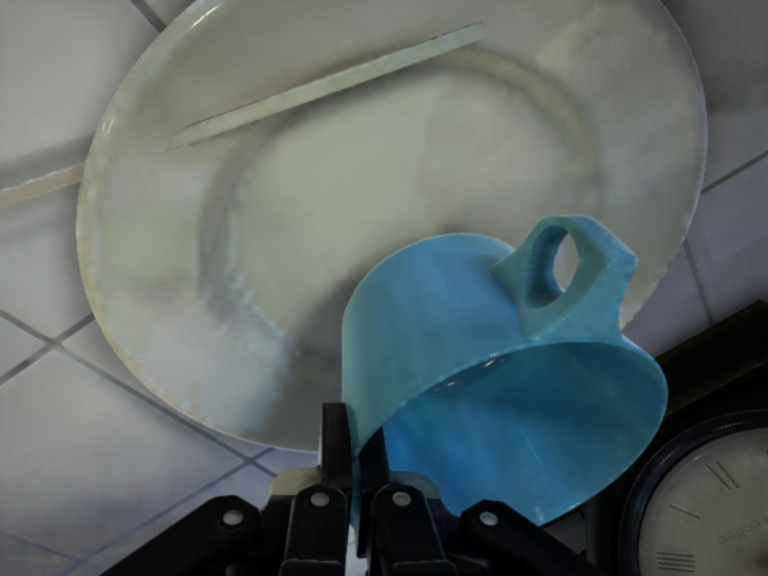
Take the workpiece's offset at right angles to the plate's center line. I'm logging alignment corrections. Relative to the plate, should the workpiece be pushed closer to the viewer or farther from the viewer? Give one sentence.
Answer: It should be pushed closer to the viewer.

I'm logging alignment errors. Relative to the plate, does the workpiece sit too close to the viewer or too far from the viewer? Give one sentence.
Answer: It sits too far from the viewer.

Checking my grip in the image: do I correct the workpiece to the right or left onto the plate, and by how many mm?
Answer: Left, 0.6 mm

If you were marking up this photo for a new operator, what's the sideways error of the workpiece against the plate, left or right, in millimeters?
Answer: Right, 0.6 mm
